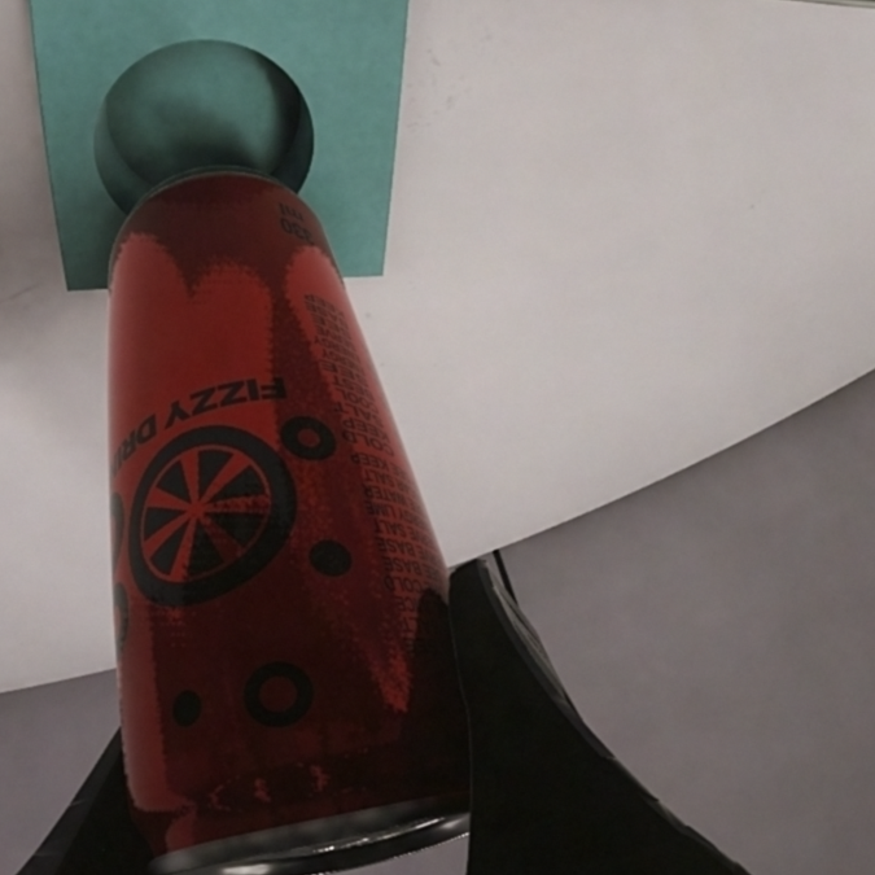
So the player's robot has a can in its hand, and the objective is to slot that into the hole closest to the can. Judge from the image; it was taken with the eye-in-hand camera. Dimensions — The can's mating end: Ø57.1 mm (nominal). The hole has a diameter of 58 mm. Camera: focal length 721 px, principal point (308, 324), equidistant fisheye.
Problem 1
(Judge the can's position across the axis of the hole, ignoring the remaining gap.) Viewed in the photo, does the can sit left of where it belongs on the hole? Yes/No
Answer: No
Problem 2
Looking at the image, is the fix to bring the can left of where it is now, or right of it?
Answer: The fix is to bring it left.
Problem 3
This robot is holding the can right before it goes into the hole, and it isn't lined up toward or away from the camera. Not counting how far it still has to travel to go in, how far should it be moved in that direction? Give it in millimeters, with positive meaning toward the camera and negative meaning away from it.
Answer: +26 mm
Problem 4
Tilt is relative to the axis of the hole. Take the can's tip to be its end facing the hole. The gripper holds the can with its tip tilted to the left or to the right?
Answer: The tip is tilted to the left.
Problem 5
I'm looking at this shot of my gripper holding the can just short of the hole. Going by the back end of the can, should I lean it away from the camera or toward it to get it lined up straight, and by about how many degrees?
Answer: Toward the camera, 5°
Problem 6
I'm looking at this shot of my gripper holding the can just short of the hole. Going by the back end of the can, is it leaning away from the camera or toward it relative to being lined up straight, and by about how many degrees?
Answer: Away from the camera, 5°
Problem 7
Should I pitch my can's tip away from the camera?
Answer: Yes.
